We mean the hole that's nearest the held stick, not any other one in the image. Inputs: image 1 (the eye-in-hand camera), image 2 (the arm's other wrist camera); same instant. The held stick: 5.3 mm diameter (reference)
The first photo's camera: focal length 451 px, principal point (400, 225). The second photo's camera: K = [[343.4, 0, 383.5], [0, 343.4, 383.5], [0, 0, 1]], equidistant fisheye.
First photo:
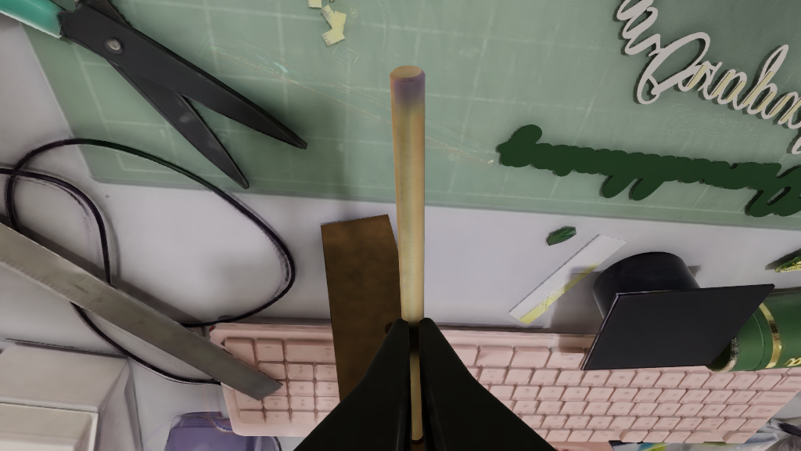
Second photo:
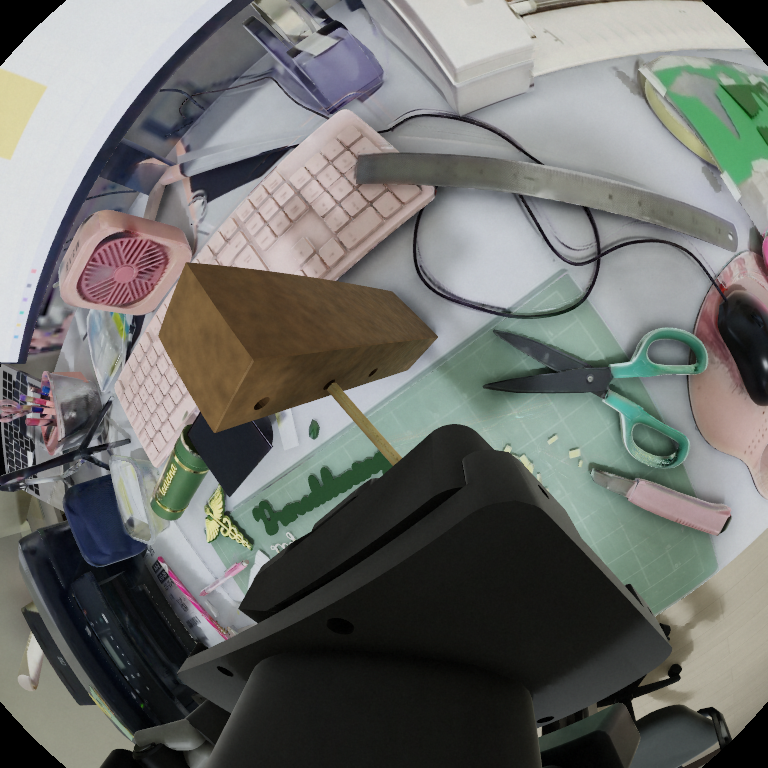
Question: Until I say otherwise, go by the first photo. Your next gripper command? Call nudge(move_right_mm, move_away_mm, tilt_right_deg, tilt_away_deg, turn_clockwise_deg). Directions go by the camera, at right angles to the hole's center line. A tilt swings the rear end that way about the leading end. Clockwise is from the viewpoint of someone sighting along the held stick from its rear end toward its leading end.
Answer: nudge(0.3, -0.1, -1, -1, 0)
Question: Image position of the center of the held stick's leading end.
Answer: (415, 432)
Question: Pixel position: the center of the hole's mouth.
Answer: (416, 434)
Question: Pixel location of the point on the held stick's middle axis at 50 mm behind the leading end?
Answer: (413, 351)
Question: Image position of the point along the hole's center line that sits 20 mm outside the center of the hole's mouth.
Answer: (415, 408)
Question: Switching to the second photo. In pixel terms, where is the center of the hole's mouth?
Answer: (329, 384)
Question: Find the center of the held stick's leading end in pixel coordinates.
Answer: (330, 385)
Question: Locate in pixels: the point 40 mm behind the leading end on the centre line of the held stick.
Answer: (389, 452)
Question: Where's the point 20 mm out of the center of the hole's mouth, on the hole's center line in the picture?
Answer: (357, 417)
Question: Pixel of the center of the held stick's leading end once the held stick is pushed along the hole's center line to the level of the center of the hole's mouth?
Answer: (329, 384)
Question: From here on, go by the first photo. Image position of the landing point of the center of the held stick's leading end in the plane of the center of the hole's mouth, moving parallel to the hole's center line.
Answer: (415, 433)
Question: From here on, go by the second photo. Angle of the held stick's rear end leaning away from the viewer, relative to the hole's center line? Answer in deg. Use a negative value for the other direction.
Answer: 1.5
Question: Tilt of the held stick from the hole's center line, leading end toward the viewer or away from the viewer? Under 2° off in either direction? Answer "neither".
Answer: neither
